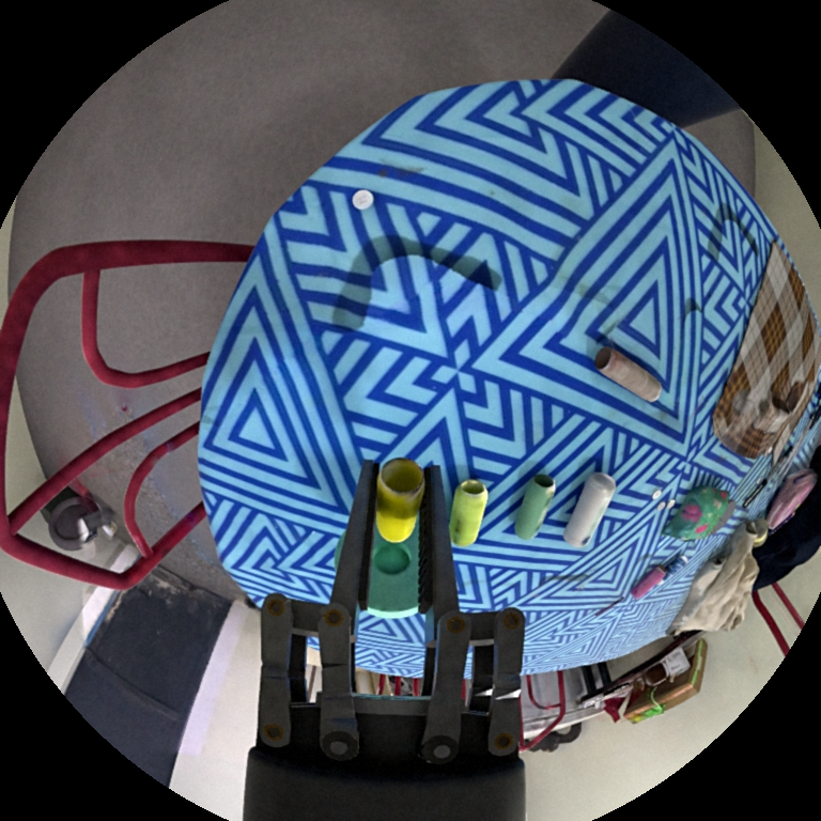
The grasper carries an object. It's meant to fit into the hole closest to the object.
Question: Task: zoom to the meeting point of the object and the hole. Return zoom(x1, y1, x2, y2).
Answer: zoom(290, 430, 450, 590)
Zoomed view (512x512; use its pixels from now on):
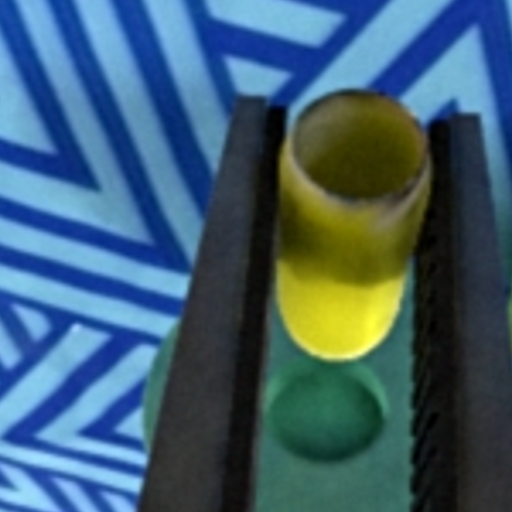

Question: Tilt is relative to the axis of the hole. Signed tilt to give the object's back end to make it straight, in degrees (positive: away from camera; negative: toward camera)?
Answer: +5°

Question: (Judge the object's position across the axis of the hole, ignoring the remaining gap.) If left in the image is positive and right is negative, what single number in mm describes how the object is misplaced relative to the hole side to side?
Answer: -2.4 mm

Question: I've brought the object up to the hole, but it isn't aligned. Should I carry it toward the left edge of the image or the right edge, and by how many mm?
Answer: The left edge, 2.4 mm

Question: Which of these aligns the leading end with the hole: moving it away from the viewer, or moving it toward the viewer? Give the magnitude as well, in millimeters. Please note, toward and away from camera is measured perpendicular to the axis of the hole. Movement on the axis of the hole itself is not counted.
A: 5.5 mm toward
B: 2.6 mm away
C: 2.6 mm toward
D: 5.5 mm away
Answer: A

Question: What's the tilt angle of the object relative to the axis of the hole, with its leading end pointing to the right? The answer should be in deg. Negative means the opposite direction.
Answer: -3

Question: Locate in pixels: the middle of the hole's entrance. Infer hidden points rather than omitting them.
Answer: x=325, y=406

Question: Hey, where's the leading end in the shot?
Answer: x=336, y=312

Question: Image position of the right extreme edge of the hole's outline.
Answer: x=387, y=405

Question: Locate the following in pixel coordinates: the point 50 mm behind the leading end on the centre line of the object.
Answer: x=355, y=172

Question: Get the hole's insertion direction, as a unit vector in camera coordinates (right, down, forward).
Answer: [-0.04, 0.75, 0.66]

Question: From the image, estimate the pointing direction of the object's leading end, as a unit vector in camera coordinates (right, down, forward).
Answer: [-0.09, 0.70, 0.71]

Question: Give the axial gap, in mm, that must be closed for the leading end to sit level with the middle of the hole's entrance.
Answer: 32.3 mm

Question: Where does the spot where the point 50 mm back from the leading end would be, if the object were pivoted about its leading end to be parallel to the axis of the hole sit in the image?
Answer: x=336, y=148
